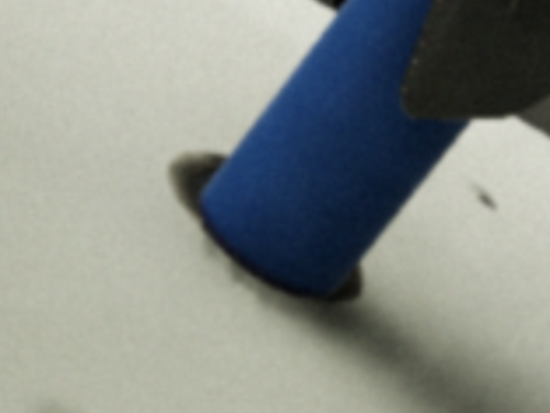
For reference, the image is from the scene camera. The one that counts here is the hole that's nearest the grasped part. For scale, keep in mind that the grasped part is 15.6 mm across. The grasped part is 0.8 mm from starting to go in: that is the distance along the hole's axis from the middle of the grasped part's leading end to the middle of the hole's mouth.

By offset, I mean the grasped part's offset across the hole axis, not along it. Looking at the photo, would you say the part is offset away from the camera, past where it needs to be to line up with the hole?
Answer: No
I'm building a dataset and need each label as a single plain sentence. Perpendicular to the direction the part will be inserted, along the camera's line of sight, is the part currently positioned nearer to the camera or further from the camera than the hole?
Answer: It is positioned nearer to the camera.
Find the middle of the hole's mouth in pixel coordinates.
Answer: [271, 225]
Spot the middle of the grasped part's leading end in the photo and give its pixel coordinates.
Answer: [266, 246]
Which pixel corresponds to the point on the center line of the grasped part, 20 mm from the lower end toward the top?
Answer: [390, 86]
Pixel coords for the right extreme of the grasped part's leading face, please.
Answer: [333, 294]
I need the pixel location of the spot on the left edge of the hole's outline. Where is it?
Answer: [198, 172]
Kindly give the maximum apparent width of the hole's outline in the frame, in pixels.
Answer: 177 px
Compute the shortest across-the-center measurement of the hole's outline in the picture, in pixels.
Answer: 68 px
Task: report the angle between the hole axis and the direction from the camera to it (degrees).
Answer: 67°
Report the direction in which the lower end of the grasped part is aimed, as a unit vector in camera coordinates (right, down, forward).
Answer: [-0.62, 0.75, 0.22]
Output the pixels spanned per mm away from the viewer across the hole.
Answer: 4.0
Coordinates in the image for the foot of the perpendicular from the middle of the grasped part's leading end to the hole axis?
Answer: [276, 219]
